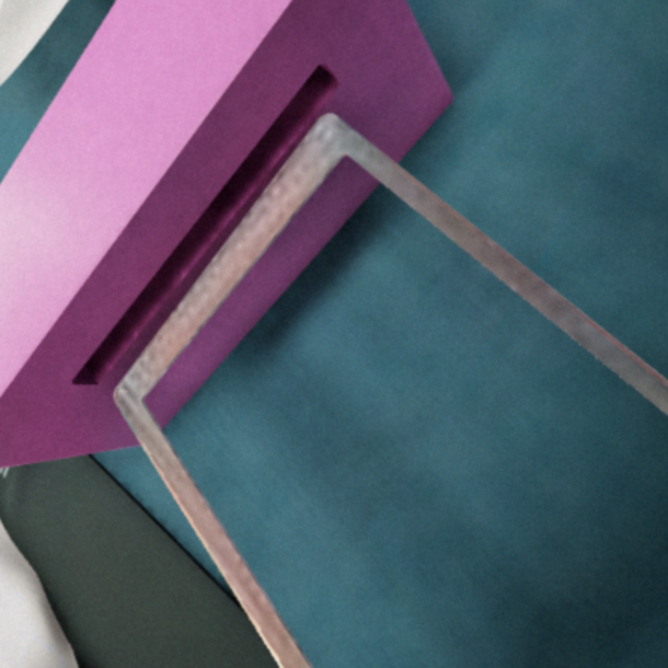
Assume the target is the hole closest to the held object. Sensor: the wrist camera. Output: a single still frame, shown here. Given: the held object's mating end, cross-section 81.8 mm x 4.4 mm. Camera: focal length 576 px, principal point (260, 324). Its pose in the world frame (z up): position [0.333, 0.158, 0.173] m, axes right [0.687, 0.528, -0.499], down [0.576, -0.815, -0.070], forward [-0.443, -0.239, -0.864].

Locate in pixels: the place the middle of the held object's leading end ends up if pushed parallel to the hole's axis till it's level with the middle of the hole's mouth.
(207, 260)

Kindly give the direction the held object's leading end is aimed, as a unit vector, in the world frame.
[-0.99, 0.12, -0.07]

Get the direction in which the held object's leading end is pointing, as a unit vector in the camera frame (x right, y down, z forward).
[-0.58, -0.66, 0.47]

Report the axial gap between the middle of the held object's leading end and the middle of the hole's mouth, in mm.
1.9 mm

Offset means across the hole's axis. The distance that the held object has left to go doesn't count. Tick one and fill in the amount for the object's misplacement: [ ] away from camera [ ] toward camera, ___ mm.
Away from camera, 8.1 mm

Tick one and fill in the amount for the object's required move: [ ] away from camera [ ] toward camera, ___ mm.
Toward camera, 8.1 mm

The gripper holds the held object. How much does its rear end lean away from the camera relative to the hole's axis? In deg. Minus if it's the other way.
-4.5

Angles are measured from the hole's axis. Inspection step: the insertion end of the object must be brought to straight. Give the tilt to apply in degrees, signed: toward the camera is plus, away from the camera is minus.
4.5°

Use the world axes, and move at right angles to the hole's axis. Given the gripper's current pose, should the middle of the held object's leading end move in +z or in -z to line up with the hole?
+z

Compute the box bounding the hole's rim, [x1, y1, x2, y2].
[68, 60, 341, 385]

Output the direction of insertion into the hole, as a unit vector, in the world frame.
[-0.99, 0.16, 0.00]

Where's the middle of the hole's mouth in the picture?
(194, 245)

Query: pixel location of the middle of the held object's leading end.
(212, 266)
